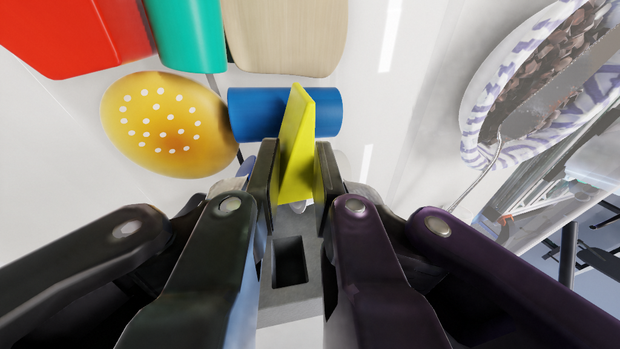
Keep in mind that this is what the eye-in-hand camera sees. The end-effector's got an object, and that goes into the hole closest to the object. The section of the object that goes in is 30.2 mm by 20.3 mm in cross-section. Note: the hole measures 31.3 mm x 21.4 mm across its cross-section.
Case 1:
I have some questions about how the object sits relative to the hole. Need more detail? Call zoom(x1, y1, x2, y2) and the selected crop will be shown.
zoom(160, 30, 460, 330)
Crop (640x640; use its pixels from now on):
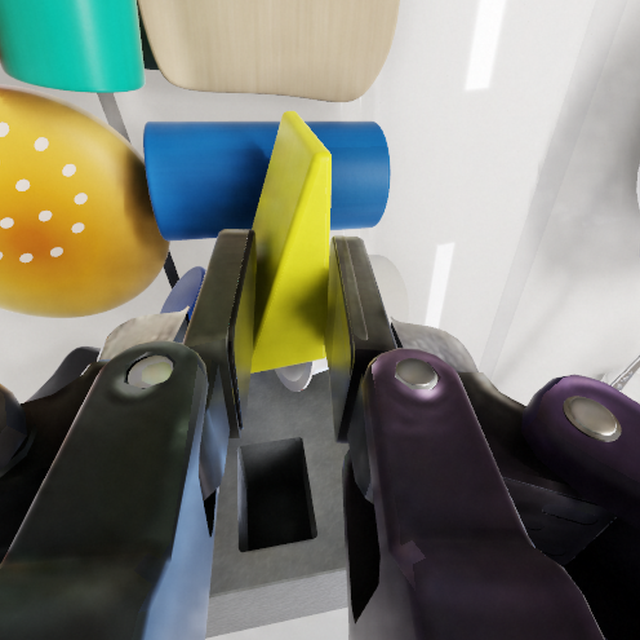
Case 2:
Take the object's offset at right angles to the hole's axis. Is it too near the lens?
No
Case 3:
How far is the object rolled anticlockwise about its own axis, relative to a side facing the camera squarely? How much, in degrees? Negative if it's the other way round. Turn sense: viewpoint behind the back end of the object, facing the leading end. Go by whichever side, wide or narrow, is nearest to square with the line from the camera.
4
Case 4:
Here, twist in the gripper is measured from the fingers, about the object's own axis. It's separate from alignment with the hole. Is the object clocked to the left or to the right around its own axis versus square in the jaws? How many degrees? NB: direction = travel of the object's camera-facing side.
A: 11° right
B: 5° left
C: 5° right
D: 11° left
A
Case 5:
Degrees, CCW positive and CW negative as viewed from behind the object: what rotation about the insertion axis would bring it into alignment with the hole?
-4°
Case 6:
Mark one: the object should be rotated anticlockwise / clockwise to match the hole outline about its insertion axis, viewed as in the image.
clockwise
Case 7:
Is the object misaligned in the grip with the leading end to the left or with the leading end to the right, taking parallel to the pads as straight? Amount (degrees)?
6° right
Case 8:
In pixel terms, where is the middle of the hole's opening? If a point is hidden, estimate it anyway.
[274, 488]
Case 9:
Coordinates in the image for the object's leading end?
[276, 325]
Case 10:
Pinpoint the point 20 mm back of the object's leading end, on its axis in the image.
[268, 259]
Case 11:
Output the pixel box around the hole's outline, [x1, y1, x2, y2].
[237, 436, 318, 553]
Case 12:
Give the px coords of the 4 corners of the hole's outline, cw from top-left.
[237, 446], [302, 436], [318, 537], [238, 553]
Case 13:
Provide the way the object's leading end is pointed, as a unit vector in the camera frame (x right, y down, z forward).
[0.01, 0.77, 0.64]
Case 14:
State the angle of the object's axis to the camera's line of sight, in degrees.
48
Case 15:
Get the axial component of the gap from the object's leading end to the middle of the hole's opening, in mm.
48.2
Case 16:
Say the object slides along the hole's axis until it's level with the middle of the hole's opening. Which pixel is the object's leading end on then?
[284, 432]
